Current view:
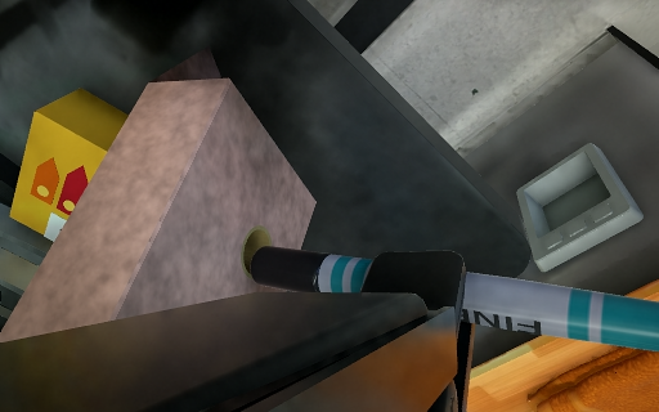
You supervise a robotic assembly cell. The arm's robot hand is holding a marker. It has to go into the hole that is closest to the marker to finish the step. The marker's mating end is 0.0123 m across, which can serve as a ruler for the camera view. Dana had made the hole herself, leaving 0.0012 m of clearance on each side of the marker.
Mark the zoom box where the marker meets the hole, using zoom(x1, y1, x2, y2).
zoom(150, 160, 380, 390)
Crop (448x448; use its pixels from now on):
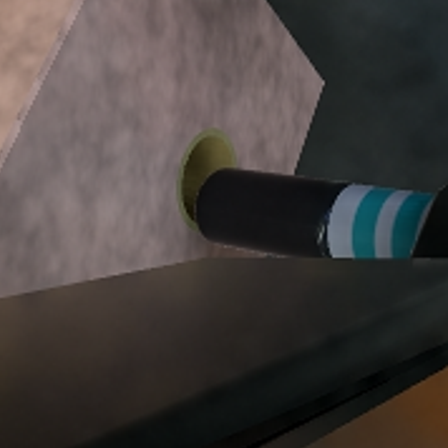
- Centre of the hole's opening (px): [208, 179]
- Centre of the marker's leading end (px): [216, 204]
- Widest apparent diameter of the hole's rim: 89 px
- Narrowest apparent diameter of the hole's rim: 50 px
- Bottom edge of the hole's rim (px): [201, 224]
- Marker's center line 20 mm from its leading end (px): [318, 220]
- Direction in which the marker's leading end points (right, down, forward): [-0.83, -0.04, 0.56]
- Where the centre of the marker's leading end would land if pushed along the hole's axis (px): [190, 201]
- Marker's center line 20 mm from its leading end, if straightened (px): [328, 221]
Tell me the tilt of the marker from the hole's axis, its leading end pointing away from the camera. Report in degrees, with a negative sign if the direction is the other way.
9
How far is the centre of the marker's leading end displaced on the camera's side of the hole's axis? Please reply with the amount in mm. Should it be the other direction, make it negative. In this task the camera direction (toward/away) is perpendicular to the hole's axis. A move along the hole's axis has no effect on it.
4
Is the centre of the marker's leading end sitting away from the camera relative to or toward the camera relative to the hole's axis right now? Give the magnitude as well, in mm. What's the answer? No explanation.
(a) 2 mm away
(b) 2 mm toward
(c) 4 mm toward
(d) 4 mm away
c
